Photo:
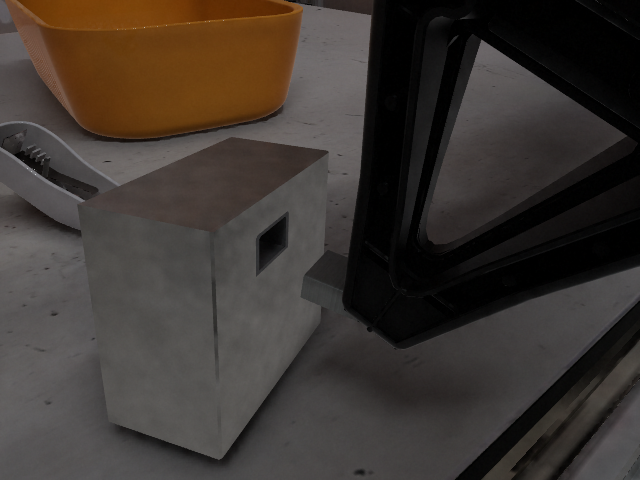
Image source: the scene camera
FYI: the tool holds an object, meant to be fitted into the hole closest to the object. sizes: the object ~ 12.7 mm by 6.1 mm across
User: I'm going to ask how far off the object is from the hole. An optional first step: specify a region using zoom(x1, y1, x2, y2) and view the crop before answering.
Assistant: zoom(190, 160, 390, 360)
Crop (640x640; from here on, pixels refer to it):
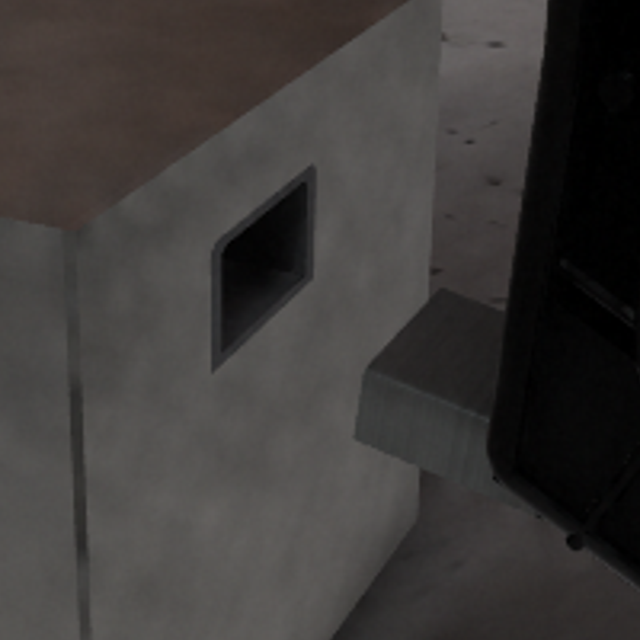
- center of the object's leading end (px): [399, 359]
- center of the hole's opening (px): [266, 263]
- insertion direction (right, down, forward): [-0.93, -0.18, 0.31]
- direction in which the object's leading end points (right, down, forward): [-0.89, -0.34, 0.30]
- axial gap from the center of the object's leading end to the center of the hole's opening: 14 mm
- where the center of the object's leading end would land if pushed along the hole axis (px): [216, 319]
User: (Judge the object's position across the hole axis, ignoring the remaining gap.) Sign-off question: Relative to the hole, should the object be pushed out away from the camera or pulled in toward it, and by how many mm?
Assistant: Out away from the camera, 7 mm
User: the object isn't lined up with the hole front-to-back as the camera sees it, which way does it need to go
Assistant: back, away from the camera
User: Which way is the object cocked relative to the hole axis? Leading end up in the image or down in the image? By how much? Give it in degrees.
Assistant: up, 9 degrees
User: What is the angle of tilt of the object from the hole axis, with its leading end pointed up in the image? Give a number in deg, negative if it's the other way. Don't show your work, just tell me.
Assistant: 9
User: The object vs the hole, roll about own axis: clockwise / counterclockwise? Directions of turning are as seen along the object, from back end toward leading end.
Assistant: counterclockwise
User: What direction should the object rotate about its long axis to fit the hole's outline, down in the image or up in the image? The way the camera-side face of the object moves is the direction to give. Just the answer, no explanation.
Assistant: up
